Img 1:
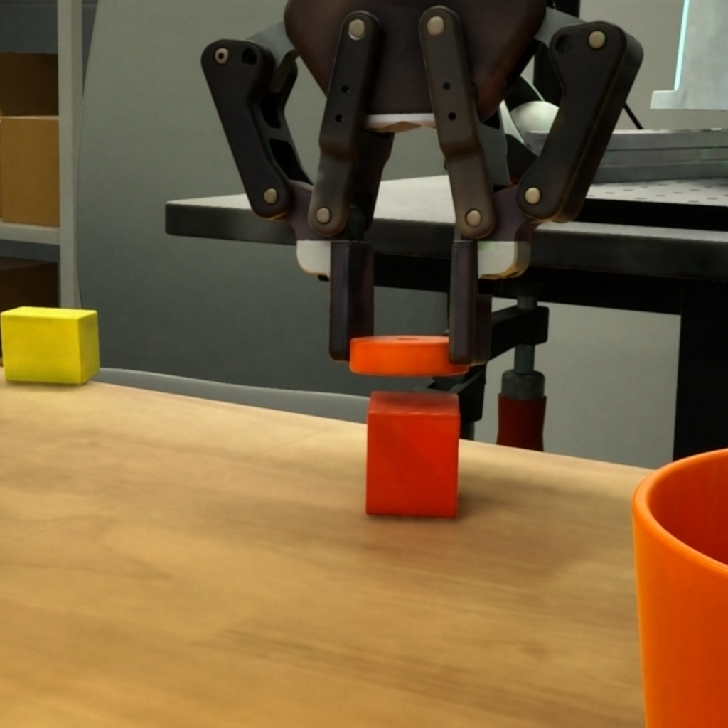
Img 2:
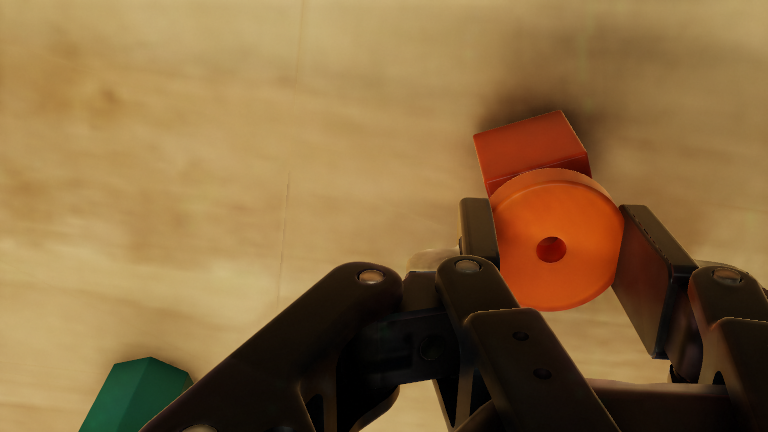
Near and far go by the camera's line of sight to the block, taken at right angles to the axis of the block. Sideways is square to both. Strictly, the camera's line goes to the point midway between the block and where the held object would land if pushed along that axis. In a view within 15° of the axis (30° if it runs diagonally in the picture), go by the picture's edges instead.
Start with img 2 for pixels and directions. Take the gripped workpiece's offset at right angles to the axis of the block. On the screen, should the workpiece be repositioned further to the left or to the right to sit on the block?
It should be repositioned further to the right.

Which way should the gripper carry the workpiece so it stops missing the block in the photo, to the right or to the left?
It should carry it to the right.

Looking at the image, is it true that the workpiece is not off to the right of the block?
Yes

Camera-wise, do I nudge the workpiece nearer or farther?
farther

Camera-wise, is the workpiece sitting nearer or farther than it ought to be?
nearer

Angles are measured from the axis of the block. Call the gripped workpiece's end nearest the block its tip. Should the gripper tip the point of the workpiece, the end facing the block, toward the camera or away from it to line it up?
Toward the camera

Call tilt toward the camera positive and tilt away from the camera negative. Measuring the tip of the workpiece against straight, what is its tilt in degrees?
-7°

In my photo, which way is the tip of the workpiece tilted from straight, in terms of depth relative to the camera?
Away from the camera
